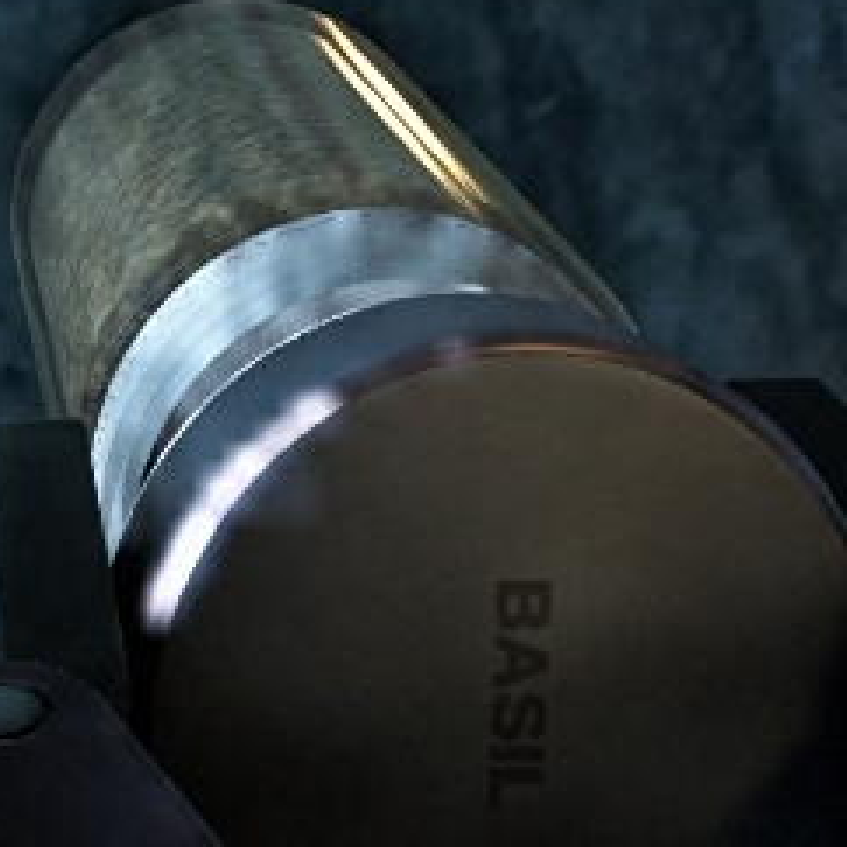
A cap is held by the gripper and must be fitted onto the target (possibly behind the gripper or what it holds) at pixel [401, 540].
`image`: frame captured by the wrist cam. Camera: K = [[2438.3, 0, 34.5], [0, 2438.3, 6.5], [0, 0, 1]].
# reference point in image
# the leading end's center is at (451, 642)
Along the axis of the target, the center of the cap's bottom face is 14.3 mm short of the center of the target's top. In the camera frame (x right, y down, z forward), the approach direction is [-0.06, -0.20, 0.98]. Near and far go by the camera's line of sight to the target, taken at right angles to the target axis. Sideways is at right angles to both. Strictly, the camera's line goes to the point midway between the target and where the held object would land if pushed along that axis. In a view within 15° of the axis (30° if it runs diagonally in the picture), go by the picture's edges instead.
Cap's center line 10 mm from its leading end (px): (495, 703)
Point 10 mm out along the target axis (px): (433, 605)
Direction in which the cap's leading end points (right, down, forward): [-0.09, -0.09, 0.99]
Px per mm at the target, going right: 14.7
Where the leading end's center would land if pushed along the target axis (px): (404, 547)
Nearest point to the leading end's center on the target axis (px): (448, 635)
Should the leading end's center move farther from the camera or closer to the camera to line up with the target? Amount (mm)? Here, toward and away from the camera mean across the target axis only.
0.5 mm closer
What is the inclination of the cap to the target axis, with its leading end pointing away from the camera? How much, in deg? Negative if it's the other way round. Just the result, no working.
5
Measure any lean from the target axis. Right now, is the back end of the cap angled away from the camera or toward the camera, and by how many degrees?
Toward the camera, 5 degrees
